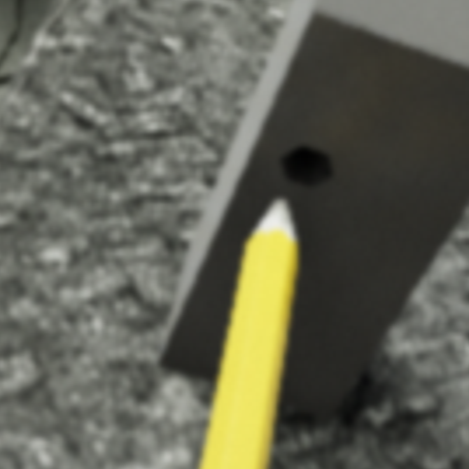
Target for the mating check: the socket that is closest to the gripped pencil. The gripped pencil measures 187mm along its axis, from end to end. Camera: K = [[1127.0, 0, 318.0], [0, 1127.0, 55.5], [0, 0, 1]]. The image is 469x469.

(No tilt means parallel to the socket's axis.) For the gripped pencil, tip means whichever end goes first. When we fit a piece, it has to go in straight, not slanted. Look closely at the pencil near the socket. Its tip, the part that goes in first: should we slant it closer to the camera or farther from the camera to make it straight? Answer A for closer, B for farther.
A

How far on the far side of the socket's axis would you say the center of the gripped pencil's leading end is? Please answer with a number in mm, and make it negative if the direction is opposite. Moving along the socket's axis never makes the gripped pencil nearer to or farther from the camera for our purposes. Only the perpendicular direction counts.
+4

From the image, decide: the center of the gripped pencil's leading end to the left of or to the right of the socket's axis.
left

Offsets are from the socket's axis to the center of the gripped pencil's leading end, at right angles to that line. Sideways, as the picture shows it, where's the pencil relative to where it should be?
Too far left

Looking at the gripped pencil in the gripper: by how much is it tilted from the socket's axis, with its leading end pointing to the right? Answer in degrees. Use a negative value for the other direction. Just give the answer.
-1

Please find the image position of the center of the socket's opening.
[307, 166]

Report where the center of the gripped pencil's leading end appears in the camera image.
[281, 202]

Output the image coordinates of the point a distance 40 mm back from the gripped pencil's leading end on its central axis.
[244, 408]

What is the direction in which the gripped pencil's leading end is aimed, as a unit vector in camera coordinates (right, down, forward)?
[0.08, -0.52, 0.85]

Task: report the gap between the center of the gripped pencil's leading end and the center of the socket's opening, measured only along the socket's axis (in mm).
5 mm

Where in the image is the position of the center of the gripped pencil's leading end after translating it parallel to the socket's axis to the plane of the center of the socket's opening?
[285, 180]
